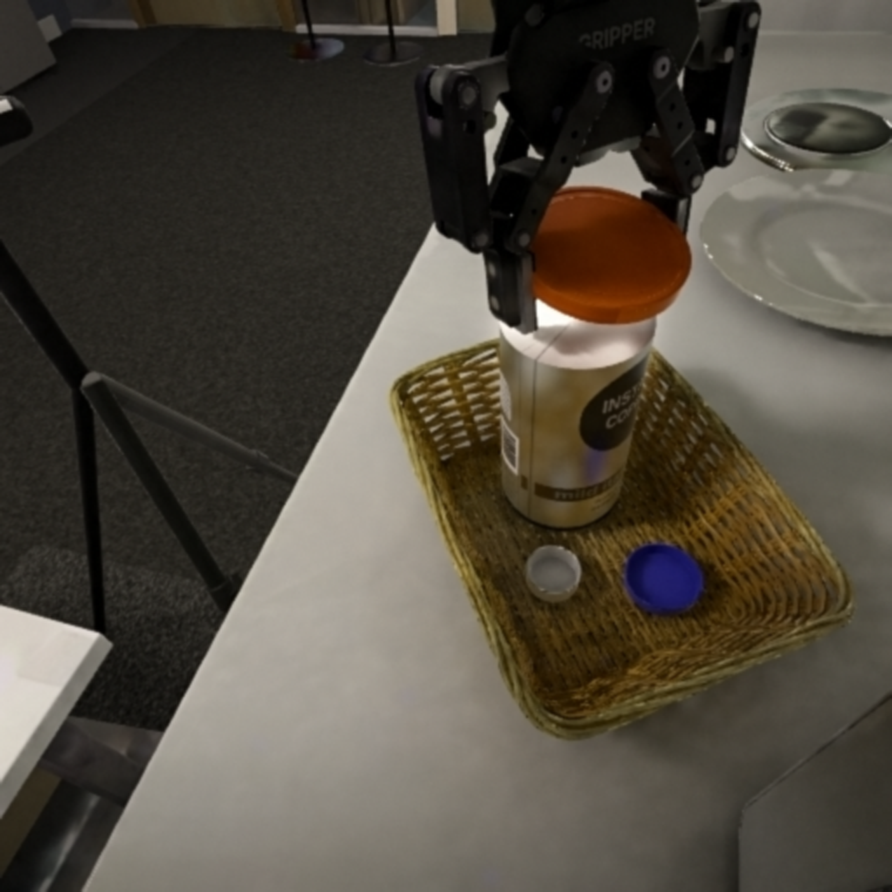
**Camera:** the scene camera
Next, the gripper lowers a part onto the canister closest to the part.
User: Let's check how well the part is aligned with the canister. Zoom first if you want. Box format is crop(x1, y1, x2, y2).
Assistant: crop(380, 160, 700, 480)
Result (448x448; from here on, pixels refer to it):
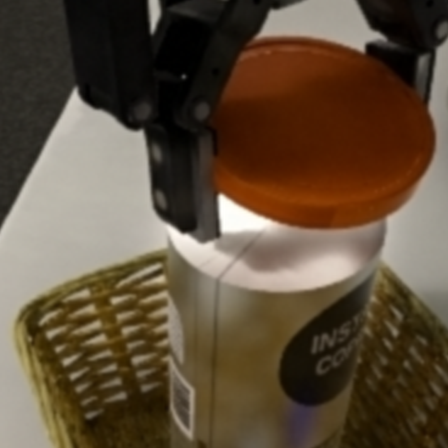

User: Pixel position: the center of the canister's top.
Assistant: [275, 218]

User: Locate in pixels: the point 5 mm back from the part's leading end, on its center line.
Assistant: [306, 126]

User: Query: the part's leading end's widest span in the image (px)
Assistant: 247 px

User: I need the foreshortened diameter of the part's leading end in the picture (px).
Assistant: 163 px

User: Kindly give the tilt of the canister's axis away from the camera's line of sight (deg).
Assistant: 52 degrees

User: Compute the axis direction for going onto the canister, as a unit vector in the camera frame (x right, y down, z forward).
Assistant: [0.08, 0.65, 0.76]

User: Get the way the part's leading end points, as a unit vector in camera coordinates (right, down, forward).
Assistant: [-0.07, 0.53, 0.84]

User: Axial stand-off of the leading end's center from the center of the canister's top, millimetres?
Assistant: 29.5 mm

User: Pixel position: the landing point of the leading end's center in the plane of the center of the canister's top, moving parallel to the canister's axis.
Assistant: [293, 215]

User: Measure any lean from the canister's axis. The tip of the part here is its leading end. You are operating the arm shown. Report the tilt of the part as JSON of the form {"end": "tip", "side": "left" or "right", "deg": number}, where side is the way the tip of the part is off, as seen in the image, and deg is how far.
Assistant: {"end": "tip", "side": "left", "deg": 10}

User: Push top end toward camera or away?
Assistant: away

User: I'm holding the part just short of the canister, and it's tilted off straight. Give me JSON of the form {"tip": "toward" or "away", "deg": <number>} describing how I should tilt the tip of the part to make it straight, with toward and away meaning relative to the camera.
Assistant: {"tip": "toward", "deg": 7}

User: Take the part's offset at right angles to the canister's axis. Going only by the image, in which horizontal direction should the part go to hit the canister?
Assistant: Leftward

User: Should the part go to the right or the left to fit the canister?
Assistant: It should go to the left.
